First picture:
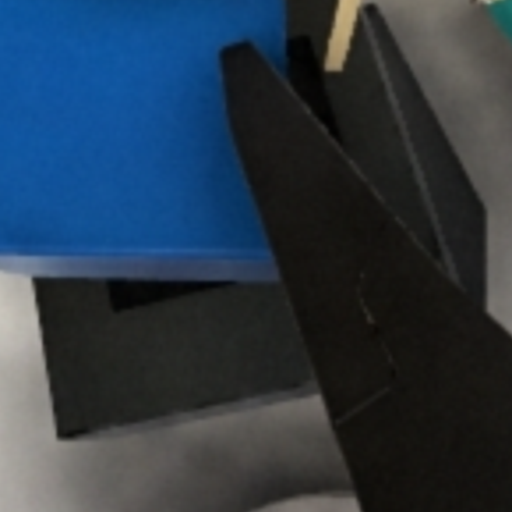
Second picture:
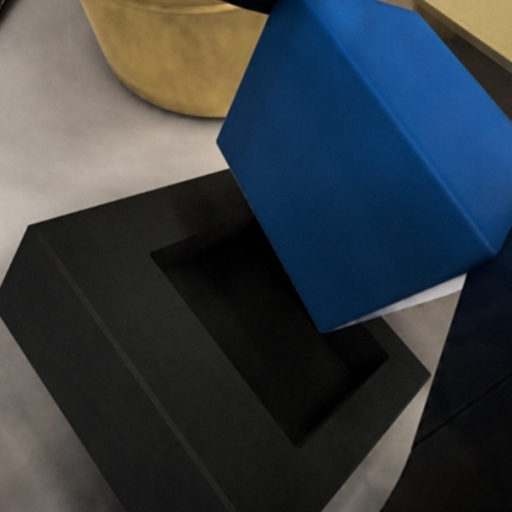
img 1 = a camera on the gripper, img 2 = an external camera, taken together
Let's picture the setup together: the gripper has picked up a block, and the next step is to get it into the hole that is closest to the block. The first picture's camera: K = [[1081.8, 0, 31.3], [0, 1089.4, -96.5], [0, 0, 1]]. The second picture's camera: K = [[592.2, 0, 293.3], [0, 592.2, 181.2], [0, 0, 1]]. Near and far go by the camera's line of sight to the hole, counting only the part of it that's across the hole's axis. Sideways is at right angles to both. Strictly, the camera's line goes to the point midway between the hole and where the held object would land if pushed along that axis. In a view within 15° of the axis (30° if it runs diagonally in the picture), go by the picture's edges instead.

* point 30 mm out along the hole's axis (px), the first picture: (152, 128)
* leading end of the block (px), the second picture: (333, 221)
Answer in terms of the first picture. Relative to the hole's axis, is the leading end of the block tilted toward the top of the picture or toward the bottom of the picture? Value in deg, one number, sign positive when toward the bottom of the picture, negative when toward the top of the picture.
-1
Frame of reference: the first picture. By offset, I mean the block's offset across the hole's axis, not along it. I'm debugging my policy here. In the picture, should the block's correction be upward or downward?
Upward
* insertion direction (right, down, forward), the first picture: [0.41, 0.40, 0.82]
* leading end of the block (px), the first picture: (149, 155)
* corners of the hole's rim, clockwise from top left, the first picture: (73, 106), (308, 33), (375, 247), (112, 313)
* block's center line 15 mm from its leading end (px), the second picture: (388, 164)
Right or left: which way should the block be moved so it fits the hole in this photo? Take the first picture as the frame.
right
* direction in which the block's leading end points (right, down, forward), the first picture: [0.38, 0.39, 0.84]
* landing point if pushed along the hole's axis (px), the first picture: (198, 187)
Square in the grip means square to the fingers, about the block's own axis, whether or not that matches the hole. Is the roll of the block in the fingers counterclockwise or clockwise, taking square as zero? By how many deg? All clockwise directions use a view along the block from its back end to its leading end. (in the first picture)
clockwise, 15°
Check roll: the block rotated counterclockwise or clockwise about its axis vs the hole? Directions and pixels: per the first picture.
clockwise
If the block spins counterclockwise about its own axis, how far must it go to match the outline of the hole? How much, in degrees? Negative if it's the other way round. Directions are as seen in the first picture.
14
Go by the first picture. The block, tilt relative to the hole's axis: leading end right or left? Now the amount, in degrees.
left, 2°
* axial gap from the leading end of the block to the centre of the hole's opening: 24.3 mm
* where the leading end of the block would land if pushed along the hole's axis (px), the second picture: (263, 301)
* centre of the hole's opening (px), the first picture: (211, 171)
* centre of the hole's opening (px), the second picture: (277, 308)
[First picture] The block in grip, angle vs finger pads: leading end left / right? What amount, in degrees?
right, 1°
